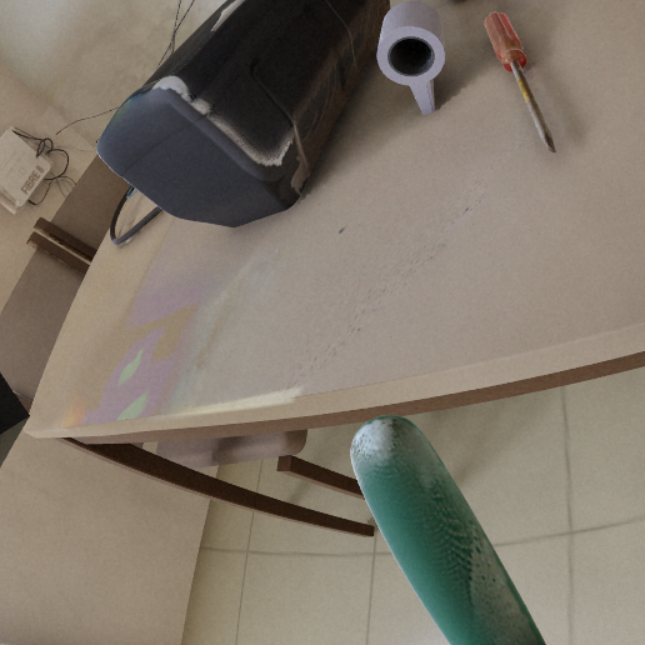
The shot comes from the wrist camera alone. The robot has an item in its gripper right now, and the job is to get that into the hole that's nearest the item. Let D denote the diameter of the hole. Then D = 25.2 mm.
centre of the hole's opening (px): (411, 56)
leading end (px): (373, 421)
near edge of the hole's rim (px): (412, 38)
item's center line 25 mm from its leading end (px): (417, 503)
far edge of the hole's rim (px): (409, 75)
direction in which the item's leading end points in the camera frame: [-0.47, -0.69, 0.55]
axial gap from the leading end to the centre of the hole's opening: 220.9 mm
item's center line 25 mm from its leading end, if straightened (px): (369, 513)
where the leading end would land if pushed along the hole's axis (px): (399, 47)

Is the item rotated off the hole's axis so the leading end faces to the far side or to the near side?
far side

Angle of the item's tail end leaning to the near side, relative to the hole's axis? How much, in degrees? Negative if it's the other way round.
2.8

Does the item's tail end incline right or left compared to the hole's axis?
right

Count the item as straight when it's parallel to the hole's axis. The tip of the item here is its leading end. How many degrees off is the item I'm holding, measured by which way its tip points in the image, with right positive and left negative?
-27.8°

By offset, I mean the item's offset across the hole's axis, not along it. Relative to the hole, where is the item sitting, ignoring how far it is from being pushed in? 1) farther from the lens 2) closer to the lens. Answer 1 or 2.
2

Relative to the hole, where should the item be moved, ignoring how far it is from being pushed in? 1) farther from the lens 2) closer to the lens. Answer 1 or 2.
1
